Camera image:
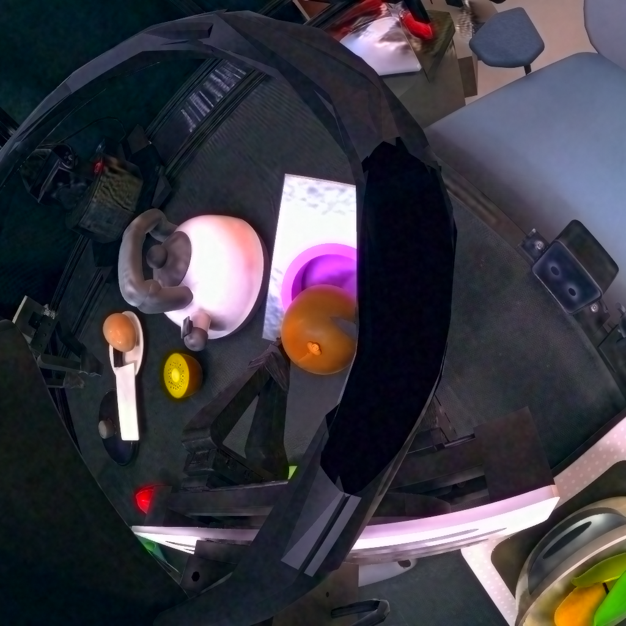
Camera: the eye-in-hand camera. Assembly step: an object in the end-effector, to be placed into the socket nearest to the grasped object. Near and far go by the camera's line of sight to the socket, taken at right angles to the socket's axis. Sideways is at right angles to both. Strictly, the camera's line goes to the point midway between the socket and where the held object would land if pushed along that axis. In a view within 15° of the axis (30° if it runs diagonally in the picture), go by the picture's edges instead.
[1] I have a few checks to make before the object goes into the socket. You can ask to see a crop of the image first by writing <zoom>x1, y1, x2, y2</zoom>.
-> <zoom>230, 190, 470, 430</zoom>
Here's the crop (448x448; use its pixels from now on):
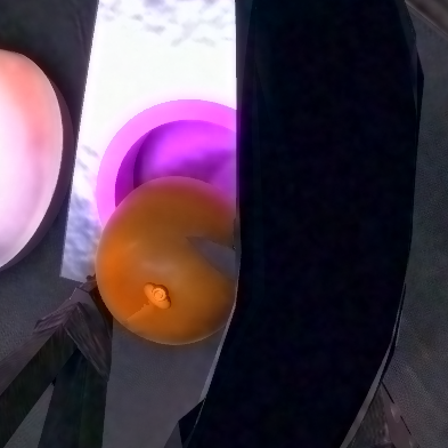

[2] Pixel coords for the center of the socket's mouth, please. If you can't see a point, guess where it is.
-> (195, 202)

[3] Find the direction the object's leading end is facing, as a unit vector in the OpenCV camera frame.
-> [0.25, -0.34, 0.91]

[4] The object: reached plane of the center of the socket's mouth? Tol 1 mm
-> Yes

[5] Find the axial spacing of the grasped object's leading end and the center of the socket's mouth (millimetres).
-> 0.4

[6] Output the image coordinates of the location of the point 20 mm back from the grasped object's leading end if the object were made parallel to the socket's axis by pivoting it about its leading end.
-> (169, 275)

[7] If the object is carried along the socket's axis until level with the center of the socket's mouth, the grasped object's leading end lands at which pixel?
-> (184, 248)

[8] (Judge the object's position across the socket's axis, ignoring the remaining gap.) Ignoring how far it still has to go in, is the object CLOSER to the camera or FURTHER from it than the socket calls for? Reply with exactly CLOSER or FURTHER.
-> FURTHER

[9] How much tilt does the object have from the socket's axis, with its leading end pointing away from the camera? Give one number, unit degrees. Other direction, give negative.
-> 0
